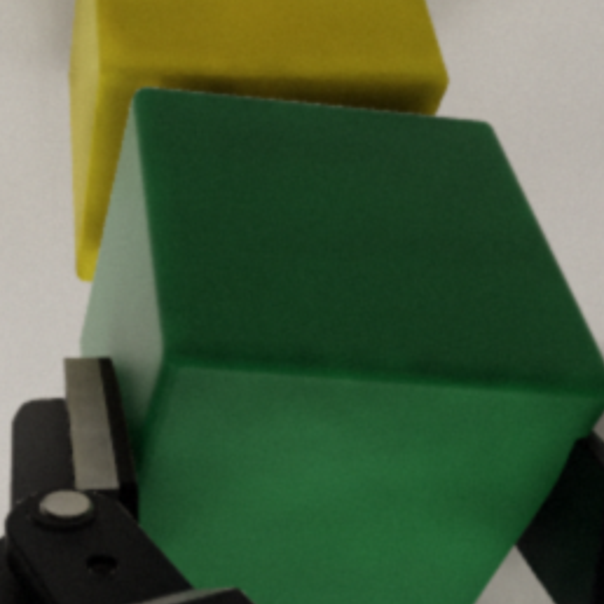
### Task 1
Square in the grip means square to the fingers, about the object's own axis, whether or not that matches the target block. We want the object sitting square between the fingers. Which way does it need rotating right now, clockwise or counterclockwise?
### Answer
It needs rotating counterclockwise, by 9°.

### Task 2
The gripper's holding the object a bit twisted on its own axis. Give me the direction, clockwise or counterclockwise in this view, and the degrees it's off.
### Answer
Clockwise, 9°

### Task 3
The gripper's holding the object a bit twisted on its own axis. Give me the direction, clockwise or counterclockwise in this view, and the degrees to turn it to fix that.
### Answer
Counterclockwise, 9°

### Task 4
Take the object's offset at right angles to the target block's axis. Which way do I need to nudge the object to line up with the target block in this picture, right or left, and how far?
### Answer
Left, 2 mm

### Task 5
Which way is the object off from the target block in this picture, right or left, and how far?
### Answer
Right, 2 mm

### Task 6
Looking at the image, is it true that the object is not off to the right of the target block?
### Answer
No

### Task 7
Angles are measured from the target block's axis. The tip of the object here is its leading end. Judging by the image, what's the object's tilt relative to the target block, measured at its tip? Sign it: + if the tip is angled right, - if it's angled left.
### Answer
-3°

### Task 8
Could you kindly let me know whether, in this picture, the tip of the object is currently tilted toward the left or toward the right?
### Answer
The tip is tilted toward the left.

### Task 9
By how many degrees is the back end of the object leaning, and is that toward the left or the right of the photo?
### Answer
3°, toward the right.

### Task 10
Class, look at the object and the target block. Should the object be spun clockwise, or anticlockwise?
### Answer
anticlockwise

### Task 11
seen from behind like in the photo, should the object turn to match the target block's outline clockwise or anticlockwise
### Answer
anticlockwise

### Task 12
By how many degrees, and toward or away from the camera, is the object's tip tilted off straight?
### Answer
10 degrees, away from the camera.

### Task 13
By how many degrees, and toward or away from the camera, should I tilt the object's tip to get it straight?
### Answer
10 degrees, toward the camera.

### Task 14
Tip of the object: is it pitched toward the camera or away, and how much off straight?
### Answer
Away, 10°
